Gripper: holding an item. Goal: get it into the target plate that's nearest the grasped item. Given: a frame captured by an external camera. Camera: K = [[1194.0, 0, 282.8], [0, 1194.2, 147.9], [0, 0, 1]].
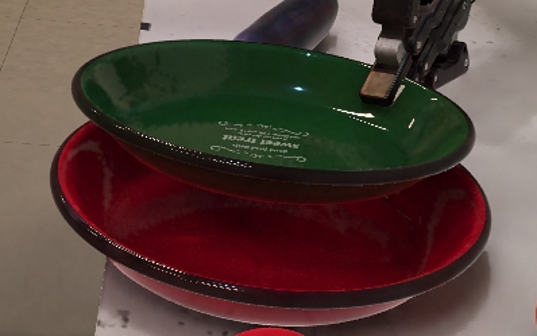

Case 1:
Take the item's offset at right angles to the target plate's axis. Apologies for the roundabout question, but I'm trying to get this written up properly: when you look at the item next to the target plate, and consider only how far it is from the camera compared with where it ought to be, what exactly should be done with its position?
Move it closer to the camera
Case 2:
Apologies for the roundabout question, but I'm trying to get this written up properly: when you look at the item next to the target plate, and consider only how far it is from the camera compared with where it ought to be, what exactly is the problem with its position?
It's too far from the camera
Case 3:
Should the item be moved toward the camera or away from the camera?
toward the camera
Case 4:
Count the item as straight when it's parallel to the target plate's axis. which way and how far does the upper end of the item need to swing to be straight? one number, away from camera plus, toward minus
-5°
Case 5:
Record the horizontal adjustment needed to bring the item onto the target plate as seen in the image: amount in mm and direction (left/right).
4.8 mm right
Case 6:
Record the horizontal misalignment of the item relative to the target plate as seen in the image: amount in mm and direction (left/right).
4.8 mm left
